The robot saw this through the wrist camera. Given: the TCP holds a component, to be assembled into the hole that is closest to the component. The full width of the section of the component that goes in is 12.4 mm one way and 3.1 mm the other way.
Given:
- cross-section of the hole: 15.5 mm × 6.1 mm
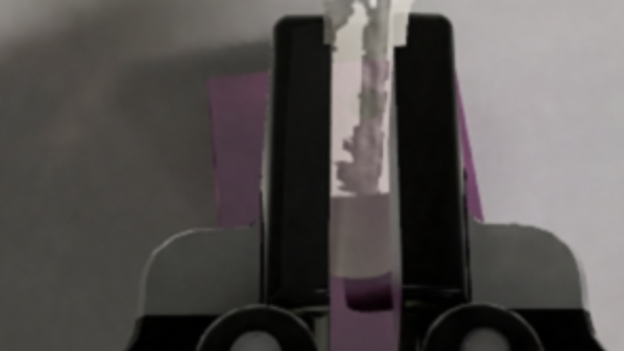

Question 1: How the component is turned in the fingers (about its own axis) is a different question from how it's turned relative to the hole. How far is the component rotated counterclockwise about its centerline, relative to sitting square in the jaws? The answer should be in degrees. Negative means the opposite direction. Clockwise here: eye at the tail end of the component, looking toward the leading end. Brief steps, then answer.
Across its leading end, its midline runs from (328, 271) to (382, 273)
Square in the fingers, that would run from (328, 272) to (382, 272)
So it's rolled about 2° clockwise
Final answer: -2

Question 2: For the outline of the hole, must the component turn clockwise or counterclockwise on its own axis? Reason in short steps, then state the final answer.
Across its leading end, its midline runs from (328, 271) to (382, 273)
Matched to the hole, that would run from (328, 276) to (381, 269)
So it's rolled about 9° clockwise
Final answer: Counterclockwise

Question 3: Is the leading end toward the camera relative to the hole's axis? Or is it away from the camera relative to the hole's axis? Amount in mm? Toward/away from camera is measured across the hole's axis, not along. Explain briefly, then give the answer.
Leading end at (355, 272), hole at (393, 290)
Gap along the axis ≈ 2.4 mm
Pushed straight in, it lands at (354, 277)
Its miss has a component of 8.6 px away from the camera
Scale that way ≈ 6.23 px/mm
Offset = 8.6 / 6.23 = 1.4 mm
Final answer: Away, 1.4 mm

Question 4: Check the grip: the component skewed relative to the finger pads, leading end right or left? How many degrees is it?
0 deg

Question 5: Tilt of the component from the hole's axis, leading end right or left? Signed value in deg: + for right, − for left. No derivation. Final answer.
+1

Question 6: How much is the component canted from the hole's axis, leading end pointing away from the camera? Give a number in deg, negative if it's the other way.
-6

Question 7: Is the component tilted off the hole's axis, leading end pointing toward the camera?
Yes

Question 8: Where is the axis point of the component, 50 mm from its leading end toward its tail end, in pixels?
(362, 114)

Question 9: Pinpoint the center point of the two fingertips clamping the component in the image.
(362, 64)

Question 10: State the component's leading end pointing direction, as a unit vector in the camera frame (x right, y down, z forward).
[-0.05, 0.58, 0.81]

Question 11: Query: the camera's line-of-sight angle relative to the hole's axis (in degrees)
16 deg

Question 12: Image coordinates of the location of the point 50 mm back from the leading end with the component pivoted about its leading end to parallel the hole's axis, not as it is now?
(363, 155)

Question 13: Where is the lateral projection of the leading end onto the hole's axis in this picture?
(394, 286)

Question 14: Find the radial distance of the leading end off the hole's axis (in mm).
6.5 mm
